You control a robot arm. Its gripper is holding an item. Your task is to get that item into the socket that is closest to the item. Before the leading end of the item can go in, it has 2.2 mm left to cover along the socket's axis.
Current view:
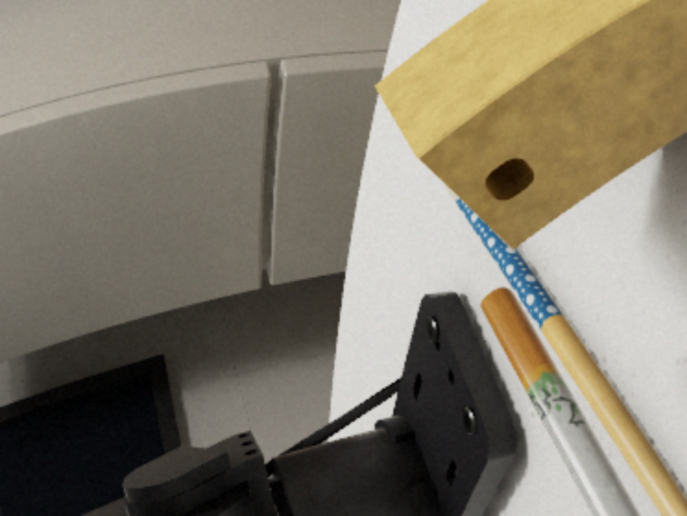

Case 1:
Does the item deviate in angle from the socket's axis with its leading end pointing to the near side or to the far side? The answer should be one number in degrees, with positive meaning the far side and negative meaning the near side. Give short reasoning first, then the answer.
If it were straight, the item would be seen about 50° from end-on
It's seen about 50° from end-on
Its back end leans 50 - 50 = 0°
So: 0

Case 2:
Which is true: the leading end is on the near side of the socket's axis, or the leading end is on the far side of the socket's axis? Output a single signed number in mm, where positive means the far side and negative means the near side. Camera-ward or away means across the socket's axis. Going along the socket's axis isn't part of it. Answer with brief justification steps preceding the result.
Leading end at [496, 298], socket at [509, 179]
Gap along the axis ≈ 2.2 mm
Pushed straight in, it lands at [492, 291]
Its miss has a component of 86.7 px to the far side
Scale that way ≈ 3.72 px/mm
Offset = 86.7 / 3.72 = 23.3 mm
So: +23.3

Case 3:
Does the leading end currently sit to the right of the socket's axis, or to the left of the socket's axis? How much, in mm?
13.2 mm left

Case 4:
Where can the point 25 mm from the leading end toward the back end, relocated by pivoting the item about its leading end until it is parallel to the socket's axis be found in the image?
[550, 392]

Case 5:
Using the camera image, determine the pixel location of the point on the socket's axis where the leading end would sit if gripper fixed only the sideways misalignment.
[514, 186]
